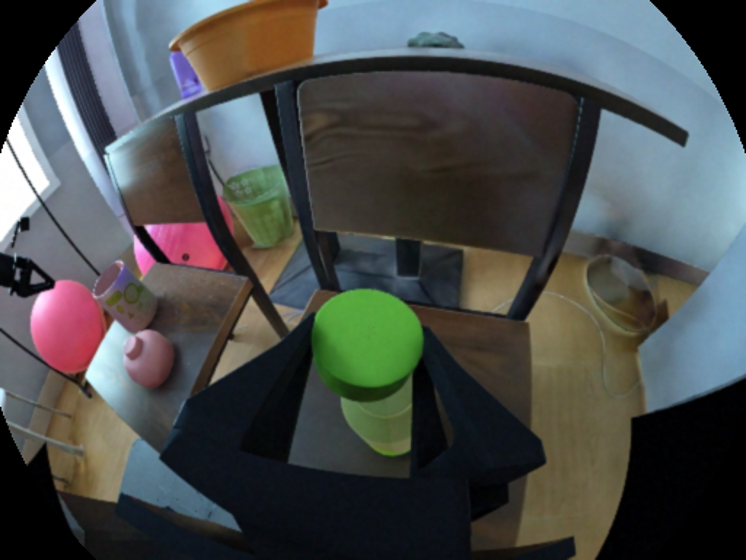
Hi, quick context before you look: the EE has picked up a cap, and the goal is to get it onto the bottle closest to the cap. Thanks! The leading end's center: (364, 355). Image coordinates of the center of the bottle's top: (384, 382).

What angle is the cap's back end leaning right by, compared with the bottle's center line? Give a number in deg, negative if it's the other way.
+12

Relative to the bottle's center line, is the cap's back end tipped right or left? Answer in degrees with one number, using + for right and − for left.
+12

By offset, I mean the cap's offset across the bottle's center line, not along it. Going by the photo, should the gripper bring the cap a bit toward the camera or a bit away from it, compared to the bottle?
A bit toward the camera, 2.9 mm.

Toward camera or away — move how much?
2.9 mm toward the camera.

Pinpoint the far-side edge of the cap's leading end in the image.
(354, 314)

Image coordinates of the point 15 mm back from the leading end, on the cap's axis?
(367, 340)

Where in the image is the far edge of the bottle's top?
(376, 352)

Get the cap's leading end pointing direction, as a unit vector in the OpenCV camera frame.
[-0.11, 0.66, 0.75]

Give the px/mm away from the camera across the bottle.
1.5

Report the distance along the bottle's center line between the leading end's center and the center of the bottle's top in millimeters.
Can't tell exactly at this size: about 27 to 45 mm. A closer look would help.

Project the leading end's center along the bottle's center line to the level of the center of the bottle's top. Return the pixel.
(372, 380)
